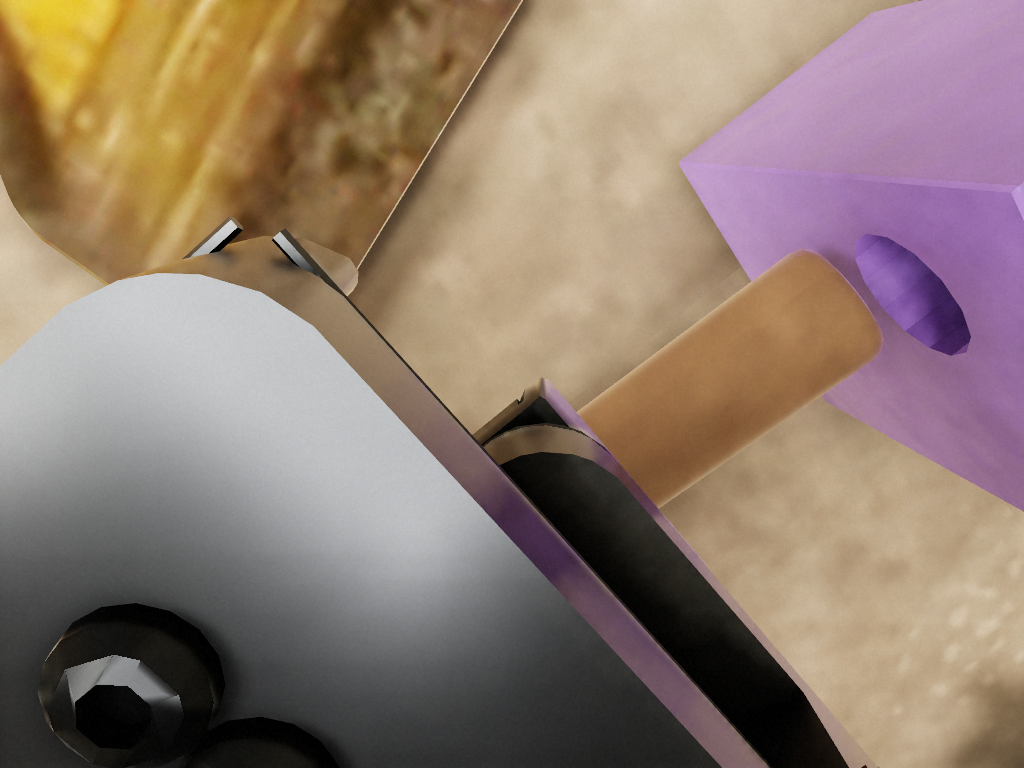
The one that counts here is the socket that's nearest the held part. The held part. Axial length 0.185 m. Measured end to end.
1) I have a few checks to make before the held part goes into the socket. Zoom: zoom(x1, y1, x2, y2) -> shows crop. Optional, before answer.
zoom(454, 90, 1024, 660)
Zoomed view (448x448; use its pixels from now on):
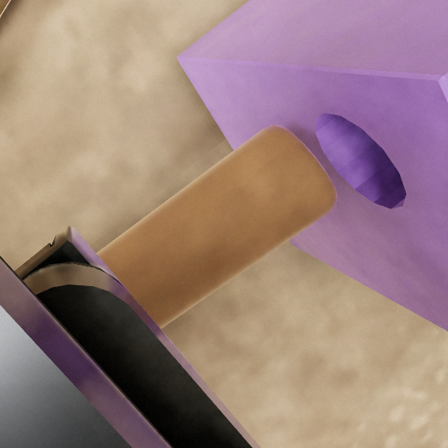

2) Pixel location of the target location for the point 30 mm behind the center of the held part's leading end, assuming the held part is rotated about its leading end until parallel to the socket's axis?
[175, 262]

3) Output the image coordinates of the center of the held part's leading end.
[310, 159]

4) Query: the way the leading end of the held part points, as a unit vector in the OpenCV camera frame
[0.78, -0.59, -0.22]

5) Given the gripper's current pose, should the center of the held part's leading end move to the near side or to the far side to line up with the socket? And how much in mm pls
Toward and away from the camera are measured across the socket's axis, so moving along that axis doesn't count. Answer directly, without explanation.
Near side, 6 mm

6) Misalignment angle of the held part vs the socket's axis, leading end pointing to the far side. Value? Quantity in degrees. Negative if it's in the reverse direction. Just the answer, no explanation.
-11

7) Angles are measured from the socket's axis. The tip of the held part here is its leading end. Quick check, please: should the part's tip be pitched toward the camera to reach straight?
No

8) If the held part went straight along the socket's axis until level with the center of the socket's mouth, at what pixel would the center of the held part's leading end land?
[326, 147]

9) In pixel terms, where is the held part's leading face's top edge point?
[278, 120]

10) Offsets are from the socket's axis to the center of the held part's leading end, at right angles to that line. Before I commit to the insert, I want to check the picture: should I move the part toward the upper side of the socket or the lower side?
Move it toward the lower side in the picture.

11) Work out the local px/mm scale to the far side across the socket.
2.5

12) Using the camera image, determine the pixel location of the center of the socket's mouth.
[357, 161]
